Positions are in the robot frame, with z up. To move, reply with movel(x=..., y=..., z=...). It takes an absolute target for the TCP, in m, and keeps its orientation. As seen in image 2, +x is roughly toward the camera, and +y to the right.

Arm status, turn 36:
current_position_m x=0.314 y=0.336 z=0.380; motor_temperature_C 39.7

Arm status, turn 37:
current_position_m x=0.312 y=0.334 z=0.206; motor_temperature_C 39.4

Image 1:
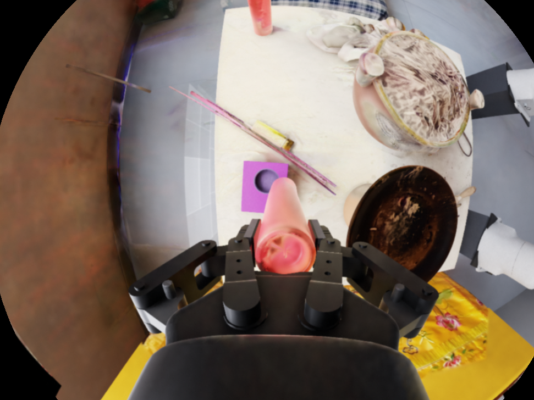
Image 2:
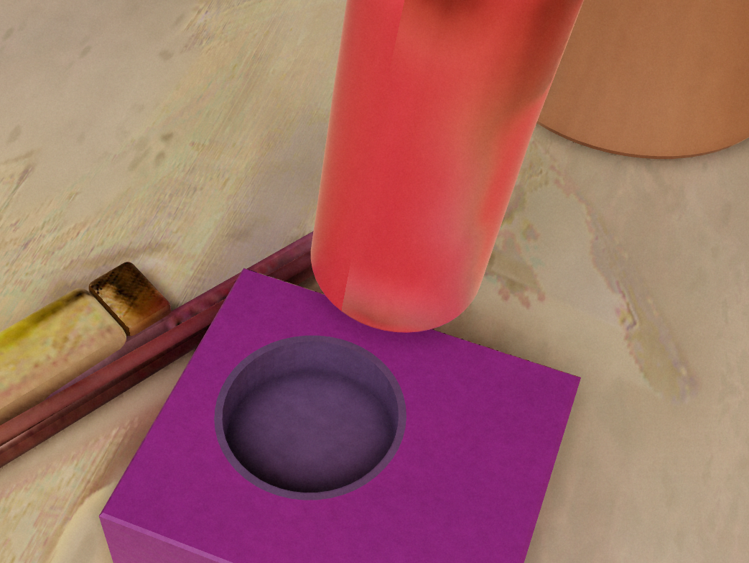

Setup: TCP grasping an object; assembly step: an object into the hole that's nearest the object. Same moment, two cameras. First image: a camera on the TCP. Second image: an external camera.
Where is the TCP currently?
x=0.312 y=0.334 z=0.206

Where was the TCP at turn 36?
x=0.314 y=0.336 z=0.380
